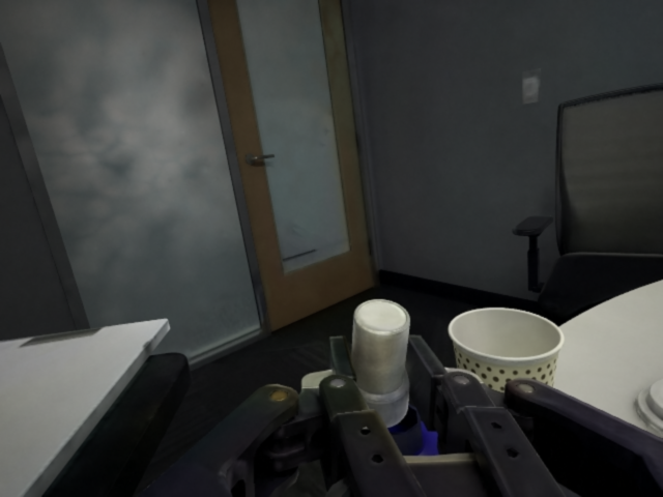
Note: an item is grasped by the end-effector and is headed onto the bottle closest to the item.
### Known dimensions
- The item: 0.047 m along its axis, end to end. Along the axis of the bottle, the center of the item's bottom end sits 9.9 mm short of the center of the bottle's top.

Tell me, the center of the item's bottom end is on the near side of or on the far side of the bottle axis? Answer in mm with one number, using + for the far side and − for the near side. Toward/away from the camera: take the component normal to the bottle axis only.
-0.9
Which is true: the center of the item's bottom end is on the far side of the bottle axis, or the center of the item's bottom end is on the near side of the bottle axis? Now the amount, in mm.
near side, 0.9 mm
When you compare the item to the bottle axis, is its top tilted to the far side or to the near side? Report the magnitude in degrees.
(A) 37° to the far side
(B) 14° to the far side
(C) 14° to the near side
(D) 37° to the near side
C
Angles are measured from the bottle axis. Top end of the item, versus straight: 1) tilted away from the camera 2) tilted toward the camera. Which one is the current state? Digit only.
2
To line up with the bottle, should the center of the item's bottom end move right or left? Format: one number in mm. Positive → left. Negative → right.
-8.2
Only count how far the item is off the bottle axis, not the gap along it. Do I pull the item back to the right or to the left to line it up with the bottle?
right
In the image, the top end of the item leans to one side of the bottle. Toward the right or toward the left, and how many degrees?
Toward the right, 9°
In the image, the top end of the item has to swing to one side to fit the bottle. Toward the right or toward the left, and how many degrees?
Toward the left, 9°
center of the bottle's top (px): [395, 417]
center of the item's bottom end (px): [374, 400]
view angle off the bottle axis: 52°
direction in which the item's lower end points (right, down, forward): [-0.01, 0.88, 0.47]
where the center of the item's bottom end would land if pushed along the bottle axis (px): [376, 419]
